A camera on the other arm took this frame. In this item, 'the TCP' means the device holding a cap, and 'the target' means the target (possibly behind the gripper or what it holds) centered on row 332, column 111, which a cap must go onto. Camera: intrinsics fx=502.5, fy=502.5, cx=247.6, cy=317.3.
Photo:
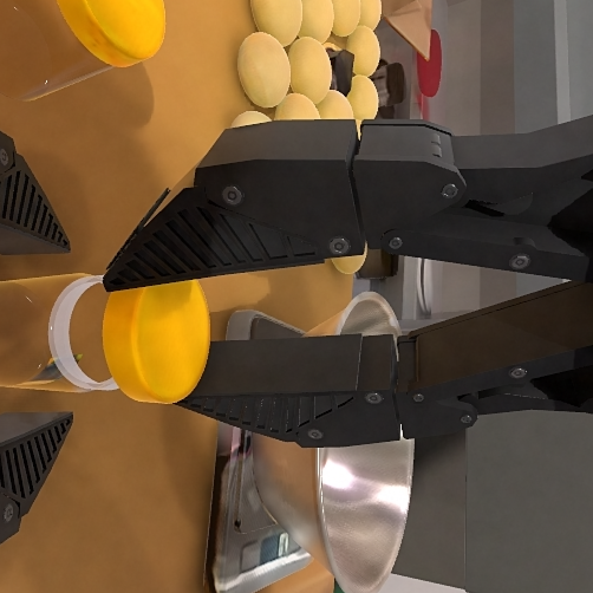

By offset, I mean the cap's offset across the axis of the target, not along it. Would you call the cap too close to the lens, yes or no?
No

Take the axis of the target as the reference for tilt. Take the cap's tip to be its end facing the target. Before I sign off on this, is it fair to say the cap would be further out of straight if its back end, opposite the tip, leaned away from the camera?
Yes

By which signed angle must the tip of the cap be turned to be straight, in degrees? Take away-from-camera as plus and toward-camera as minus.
+6.3°
